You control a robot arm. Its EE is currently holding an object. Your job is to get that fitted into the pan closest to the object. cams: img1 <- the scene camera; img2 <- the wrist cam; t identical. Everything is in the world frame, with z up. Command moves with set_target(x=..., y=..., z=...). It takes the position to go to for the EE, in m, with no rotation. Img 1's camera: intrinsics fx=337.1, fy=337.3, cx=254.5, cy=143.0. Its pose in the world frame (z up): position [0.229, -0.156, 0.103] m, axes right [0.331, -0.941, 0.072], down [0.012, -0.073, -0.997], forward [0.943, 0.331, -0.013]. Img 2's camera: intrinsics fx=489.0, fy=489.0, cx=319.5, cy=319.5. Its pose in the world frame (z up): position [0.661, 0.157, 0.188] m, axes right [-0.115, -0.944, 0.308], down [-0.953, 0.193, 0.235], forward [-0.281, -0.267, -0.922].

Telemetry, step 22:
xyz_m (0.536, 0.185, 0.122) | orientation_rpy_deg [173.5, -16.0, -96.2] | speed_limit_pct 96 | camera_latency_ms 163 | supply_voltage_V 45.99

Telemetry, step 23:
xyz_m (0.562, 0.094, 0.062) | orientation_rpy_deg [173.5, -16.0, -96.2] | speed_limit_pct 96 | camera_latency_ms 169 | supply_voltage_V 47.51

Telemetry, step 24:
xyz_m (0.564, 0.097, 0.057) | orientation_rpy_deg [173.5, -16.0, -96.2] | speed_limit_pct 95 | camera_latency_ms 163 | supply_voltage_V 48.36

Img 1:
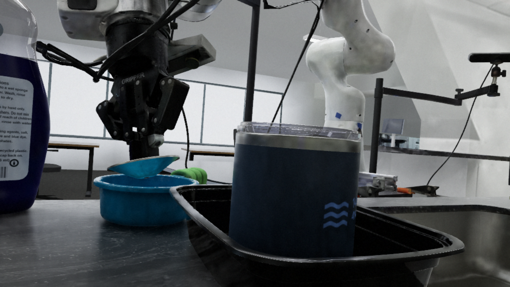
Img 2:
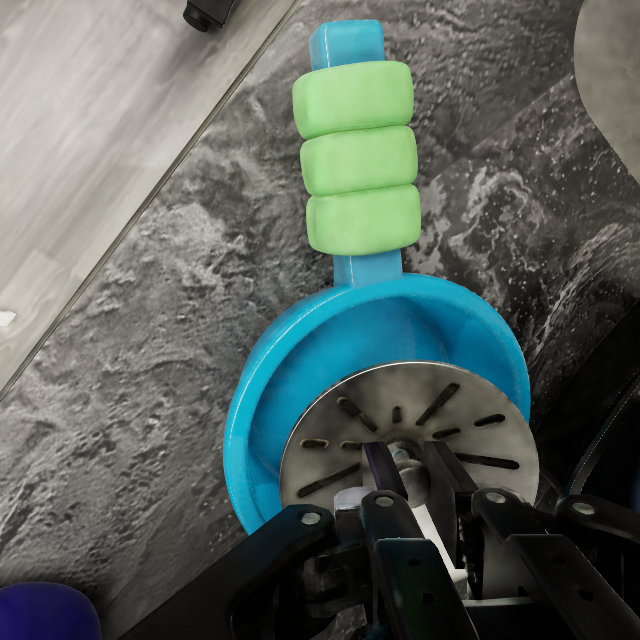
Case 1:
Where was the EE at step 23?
(0.562, 0.094, 0.062)
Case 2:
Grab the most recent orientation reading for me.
[173.5, -16.0, -96.2]
